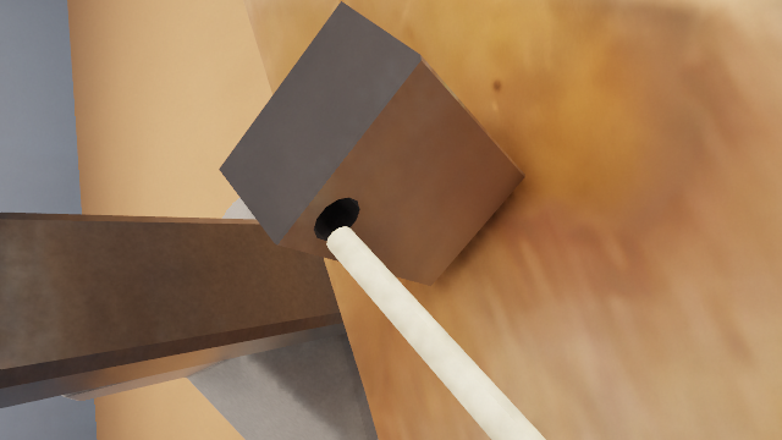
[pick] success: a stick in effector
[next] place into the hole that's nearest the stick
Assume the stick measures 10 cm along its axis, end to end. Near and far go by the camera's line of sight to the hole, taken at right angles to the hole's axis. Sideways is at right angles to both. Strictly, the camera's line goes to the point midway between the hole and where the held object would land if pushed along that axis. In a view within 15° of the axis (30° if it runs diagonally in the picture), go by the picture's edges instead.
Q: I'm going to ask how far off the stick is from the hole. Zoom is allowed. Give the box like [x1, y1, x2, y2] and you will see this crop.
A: [250, 160, 470, 380]
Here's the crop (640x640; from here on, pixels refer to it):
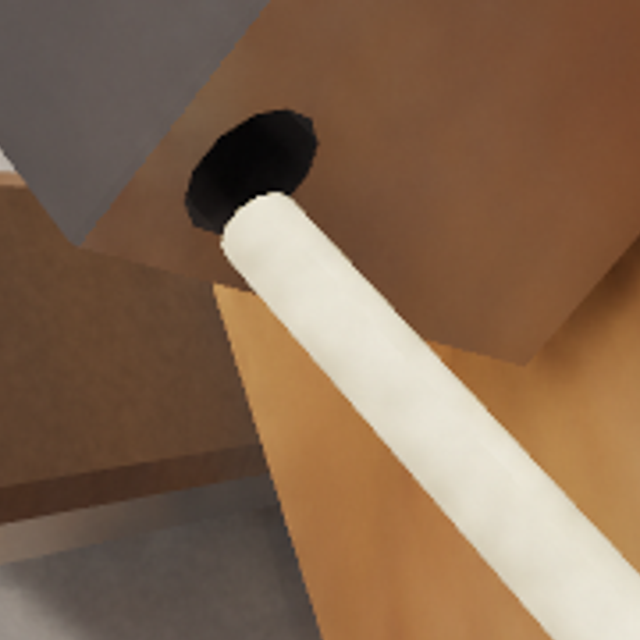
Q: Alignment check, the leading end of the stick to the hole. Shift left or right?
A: right
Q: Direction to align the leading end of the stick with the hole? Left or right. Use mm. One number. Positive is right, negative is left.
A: 1.8
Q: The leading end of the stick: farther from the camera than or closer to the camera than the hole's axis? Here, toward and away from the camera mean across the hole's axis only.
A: closer
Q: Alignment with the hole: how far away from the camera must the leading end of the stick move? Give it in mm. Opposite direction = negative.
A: 2.4
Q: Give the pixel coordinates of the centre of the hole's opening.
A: [252, 172]
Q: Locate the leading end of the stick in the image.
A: [258, 227]
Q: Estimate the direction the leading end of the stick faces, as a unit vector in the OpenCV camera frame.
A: [-0.60, -0.59, 0.54]
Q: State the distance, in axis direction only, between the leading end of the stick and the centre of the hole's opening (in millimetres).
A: 4.8 mm
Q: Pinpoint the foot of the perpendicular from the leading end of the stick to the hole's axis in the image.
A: [298, 223]
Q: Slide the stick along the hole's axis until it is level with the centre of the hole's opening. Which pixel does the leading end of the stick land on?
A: [212, 175]
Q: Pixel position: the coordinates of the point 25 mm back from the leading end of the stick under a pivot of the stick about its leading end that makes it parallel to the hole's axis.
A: [550, 563]
